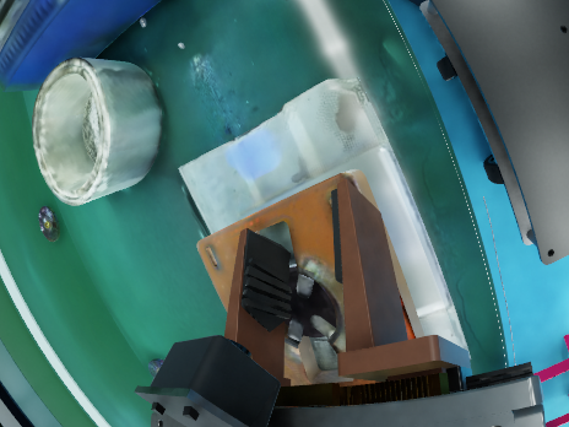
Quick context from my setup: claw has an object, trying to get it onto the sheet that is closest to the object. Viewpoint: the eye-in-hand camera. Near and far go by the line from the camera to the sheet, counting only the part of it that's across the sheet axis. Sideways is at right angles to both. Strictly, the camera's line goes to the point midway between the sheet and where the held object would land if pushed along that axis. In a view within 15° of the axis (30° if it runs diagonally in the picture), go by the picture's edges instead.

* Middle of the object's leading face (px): (312, 300)
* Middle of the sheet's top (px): (326, 271)
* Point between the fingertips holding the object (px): (308, 224)
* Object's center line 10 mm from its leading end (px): (303, 309)
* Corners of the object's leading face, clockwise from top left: (208, 234), (361, 165), (436, 371), (281, 384)
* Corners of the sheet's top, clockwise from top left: (172, 171), (352, 66), (471, 359), (308, 400)
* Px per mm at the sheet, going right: 1.5
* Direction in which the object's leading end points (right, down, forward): [0.43, -0.28, 0.86]
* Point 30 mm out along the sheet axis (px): (317, 293)
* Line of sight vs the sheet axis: 28 deg
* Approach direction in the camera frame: [0.21, -0.34, 0.92]
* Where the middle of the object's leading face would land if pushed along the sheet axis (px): (329, 263)
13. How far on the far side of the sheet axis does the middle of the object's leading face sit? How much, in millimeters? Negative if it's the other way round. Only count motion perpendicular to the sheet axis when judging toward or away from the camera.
-7
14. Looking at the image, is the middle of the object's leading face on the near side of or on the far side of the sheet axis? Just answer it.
Near side
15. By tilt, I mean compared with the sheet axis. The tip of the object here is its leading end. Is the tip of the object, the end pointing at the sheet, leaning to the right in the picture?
Yes
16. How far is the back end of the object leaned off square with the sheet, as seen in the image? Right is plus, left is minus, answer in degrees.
-13°
